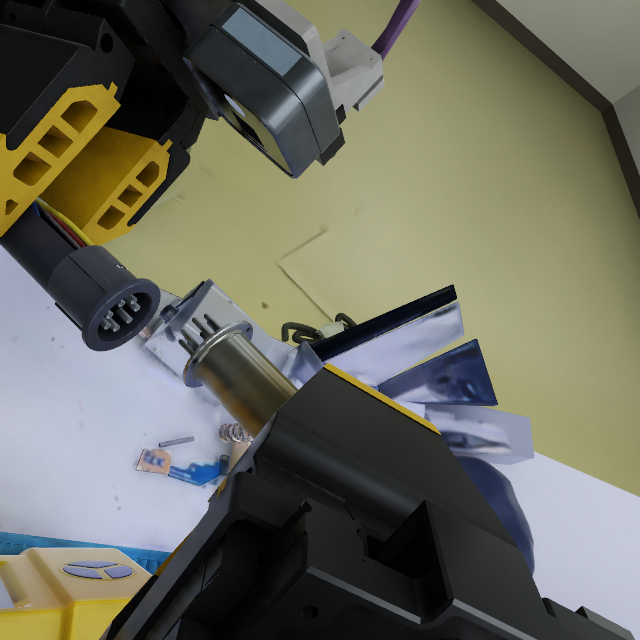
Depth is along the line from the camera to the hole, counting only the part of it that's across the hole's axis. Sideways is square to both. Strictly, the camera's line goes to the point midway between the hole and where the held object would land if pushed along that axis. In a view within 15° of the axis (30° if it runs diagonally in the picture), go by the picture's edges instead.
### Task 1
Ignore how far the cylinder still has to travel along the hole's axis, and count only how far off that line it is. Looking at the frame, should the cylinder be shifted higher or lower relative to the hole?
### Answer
Lower
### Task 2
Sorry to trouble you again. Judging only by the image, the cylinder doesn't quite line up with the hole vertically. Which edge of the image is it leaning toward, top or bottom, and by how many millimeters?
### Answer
Top, 13.1 mm
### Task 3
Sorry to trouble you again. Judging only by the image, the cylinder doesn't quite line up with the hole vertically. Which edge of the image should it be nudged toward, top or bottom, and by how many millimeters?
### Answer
Bottom, 13.1 mm
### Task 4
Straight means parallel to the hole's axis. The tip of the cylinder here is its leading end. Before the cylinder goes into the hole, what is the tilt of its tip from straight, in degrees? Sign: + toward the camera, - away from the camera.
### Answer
-3°
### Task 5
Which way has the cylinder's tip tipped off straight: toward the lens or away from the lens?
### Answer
Away from the lens, by 3°.
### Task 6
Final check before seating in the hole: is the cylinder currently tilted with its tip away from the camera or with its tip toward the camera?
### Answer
It is tilted with its tip 3° away from the camera.
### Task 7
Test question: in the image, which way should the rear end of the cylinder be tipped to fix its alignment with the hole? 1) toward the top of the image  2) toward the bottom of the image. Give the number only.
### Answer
1
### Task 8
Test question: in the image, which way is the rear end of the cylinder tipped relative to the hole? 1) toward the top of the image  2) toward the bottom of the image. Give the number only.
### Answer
2
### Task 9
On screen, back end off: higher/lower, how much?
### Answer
Lower, 3°
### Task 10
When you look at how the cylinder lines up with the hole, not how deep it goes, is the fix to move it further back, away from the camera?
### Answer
No
